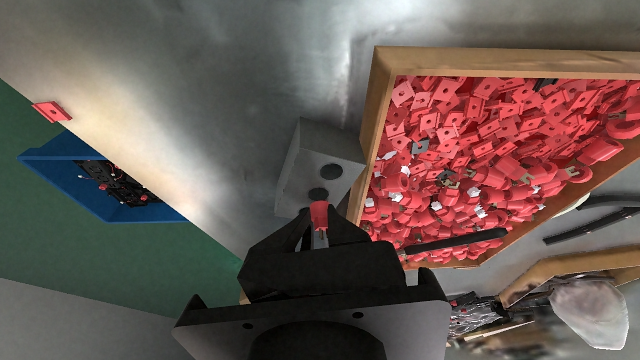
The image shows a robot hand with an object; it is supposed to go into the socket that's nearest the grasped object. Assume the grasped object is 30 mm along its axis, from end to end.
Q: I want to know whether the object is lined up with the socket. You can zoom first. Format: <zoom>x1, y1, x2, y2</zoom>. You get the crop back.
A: <zoom>260, 160, 360, 260</zoom>
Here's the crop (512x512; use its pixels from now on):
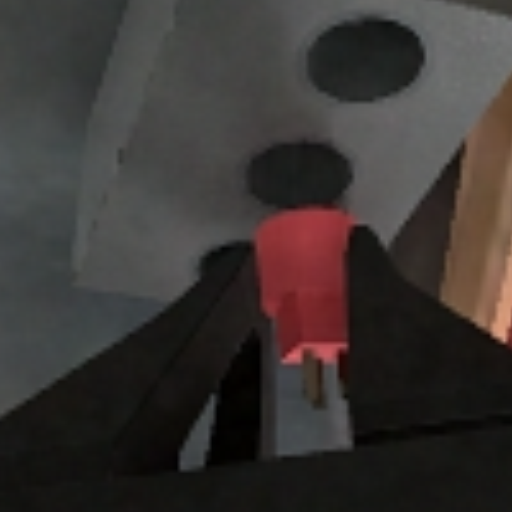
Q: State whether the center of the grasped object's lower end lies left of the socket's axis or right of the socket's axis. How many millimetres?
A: Right, 0.6 mm
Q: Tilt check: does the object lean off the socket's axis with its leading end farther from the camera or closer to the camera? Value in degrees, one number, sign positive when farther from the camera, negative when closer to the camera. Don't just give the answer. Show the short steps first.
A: Leading end at (305, 225)
20 mm back along its center line: (318, 343)
If it were straight, that would be at (313, 330)
The difference has a component of 17.4 px farther from the camera
At about 3.3 px/mm, that's 17.4 / 3.3 = 5.3 mm
Its back end leans asin(5.3 / 20) = 15° that way, so its leading end points closer to the camera
=> -15
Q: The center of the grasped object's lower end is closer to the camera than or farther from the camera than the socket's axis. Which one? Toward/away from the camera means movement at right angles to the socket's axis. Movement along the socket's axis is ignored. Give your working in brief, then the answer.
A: Leading end at (305, 225), socket at (298, 176)
Gap along the axis ≈ 4.1 mm
Pushed straight in, it lands at (304, 206)
Its miss has a component of 29.7 px farther from the camera
Scale that way ≈ 3.69 px/mm
Offset = 29.7 / 3.69 = 8.0 mm
=> Farther
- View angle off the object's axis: 69 deg
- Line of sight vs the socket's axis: 51 deg
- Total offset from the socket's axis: 8.1 mm
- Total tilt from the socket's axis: 15 deg
